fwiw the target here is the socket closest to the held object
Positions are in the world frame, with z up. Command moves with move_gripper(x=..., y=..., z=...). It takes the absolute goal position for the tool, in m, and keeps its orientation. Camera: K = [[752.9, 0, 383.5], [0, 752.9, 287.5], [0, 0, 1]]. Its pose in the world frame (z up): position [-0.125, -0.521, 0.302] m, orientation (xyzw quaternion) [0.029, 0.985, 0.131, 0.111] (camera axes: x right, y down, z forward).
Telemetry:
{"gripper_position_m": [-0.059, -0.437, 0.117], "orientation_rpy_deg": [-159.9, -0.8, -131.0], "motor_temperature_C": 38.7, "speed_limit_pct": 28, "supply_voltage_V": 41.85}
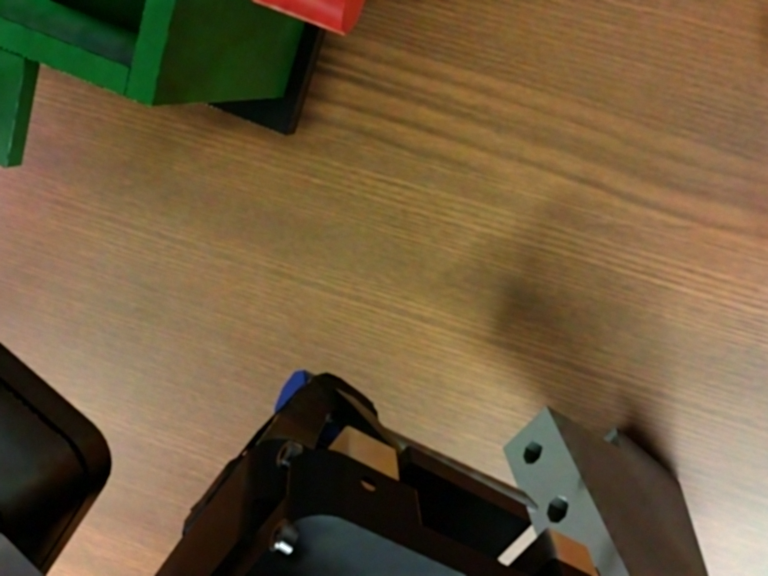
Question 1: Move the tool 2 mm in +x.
move_gripper(x=-0.057, y=-0.437, z=0.117)
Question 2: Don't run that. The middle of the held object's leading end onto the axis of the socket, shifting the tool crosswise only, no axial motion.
move_gripper(x=-0.058, y=-0.439, z=0.112)
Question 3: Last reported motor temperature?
38.7 C
